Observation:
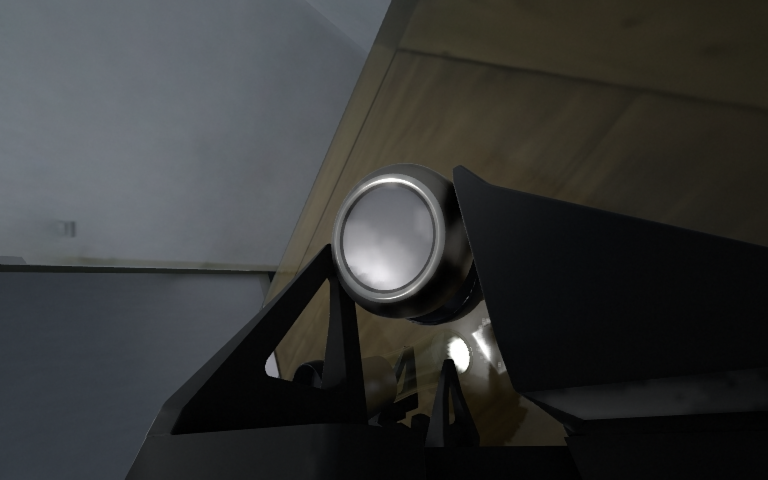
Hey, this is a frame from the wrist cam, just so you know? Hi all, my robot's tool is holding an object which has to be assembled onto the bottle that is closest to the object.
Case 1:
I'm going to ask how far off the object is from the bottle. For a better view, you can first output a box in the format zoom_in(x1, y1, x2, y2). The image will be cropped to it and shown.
zoom_in(320, 70, 600, 350)
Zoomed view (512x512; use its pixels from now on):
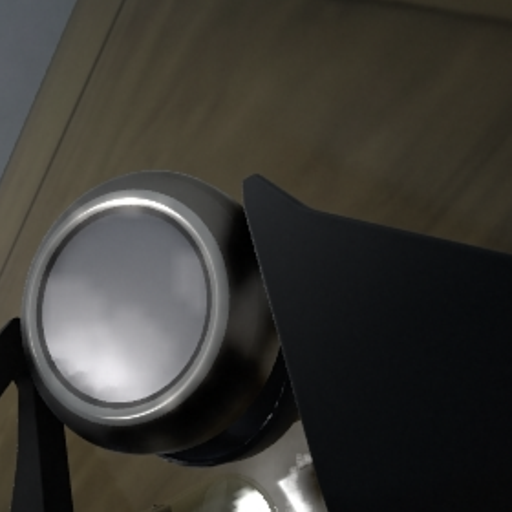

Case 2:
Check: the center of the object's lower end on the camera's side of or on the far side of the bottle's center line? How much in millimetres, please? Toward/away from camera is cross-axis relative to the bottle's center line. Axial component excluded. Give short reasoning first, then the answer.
Leading end at x=142, y=311, bottle at x=181, y=345
Gap along the axis ≈ 14.3 mm
Pushed straight on, it lands at x=180, y=317
Its miss has a component of 5.1 px away from the camera
Scale that way ≈ 3.11 px/mm
Offset = 5.1 / 3.11 = 1.6 mm
So: 1.6 mm to the far side

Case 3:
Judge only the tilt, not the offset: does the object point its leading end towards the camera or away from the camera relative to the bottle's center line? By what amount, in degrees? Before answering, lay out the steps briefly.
If it were straight, the object would be seen about 44° from end-on
It's seen about 29° from end-on
Its back end leans 44 - 29 = 15° towards the camera, so its leading end points away from the camera
So: 15 deg away

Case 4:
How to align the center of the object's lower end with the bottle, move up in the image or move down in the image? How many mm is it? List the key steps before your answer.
Leading end at x=142, y=311, bottle at x=181, y=345
Gap along the axis ≈ 14.3 mm
Pushed straight on, it lands at x=180, y=317
Its miss has a component of 26.9 px up in the image
Scale that way ≈ 3.92 px/mm
Offset = 26.9 / 3.92 = 6.9 mm
So: 6.9 mm down
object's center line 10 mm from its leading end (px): x=120, y=306
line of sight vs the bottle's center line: 38 deg
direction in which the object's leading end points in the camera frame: [0.52, 0.12, 0.84]
